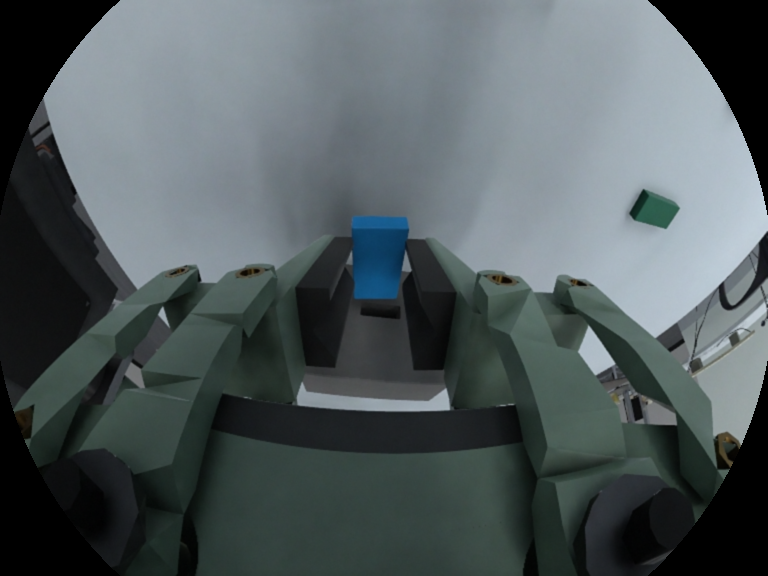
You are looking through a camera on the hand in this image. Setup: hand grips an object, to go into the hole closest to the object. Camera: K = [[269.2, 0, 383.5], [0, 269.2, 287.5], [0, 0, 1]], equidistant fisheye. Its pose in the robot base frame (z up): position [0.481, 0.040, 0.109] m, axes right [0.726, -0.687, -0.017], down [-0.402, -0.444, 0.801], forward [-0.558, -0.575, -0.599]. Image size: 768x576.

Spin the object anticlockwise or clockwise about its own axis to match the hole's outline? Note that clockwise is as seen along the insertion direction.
clockwise
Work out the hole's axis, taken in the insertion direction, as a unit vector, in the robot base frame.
[-0.79, -0.61, 0.00]
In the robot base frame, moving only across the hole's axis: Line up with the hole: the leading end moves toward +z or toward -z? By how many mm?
2 mm -z
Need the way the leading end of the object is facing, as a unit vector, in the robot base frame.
[-0.73, -0.68, 0.00]
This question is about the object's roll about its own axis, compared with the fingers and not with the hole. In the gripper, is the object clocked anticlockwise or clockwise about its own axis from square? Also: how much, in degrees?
4° anticlockwise
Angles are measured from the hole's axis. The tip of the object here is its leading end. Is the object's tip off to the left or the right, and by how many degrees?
The right, 5°
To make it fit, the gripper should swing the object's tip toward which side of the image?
Left
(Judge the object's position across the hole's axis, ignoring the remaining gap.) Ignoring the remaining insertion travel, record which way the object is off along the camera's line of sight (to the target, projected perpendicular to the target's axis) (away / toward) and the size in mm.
Toward, 3 mm
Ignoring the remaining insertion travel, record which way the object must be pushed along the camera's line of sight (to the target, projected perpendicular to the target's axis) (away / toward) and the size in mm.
Away, 3 mm
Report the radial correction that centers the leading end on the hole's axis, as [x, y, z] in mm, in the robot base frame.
[3.4, -4.4, -2.4]
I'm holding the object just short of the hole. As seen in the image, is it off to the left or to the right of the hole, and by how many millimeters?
To the left, 5 mm
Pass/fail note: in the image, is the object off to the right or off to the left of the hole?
Off to the left
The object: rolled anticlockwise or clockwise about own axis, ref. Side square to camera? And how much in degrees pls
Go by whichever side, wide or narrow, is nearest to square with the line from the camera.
5° anticlockwise
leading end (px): (375, 293)
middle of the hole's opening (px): (380, 310)
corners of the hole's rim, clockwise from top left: (361, 301), (400, 306), (400, 319), (360, 315)
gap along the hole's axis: 19 mm
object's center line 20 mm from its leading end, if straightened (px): (381, 266)
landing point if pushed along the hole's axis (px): (370, 313)
